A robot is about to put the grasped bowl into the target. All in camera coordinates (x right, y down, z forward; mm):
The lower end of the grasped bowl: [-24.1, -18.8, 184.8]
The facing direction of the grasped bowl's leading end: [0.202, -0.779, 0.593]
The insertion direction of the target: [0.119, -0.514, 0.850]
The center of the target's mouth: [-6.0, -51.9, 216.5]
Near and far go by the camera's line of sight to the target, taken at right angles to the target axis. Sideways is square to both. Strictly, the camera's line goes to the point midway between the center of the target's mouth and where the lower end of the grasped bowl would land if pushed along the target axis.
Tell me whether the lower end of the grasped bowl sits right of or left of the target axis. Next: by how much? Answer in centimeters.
left, 0.59 cm
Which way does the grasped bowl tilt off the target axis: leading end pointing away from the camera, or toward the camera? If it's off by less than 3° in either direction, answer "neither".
toward
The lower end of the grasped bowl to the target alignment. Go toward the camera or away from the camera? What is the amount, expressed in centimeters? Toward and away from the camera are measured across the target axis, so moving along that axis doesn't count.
toward, 1.64 cm
